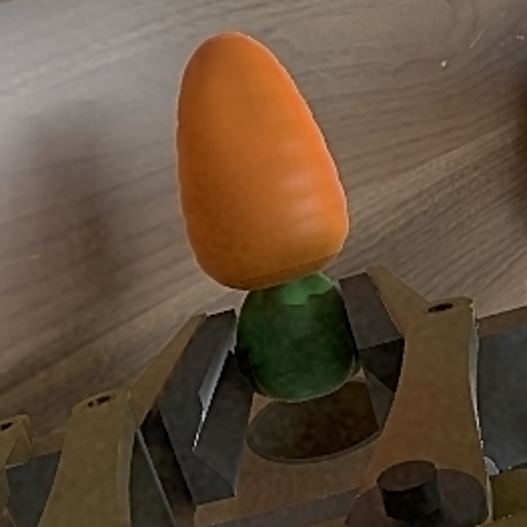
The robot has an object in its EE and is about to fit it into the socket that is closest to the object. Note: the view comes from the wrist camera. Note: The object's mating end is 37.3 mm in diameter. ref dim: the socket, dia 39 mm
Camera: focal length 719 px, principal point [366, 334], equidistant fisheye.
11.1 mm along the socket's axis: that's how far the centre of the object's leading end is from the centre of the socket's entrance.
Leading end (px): [314, 394]
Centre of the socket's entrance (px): [322, 417]
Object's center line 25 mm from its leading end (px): [288, 301]
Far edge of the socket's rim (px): [313, 386]
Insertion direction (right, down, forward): [0.21, 0.89, 0.40]
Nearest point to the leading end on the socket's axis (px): [312, 382]
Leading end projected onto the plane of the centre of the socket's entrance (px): [324, 430]
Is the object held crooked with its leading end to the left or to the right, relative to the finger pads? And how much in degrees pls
1° left
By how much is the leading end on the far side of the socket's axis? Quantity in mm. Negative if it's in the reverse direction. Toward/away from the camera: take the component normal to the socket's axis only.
-7.4
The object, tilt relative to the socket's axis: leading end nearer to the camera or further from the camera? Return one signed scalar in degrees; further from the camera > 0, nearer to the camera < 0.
-13
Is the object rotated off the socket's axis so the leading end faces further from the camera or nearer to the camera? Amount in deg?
13° nearer
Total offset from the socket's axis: 7.4 mm
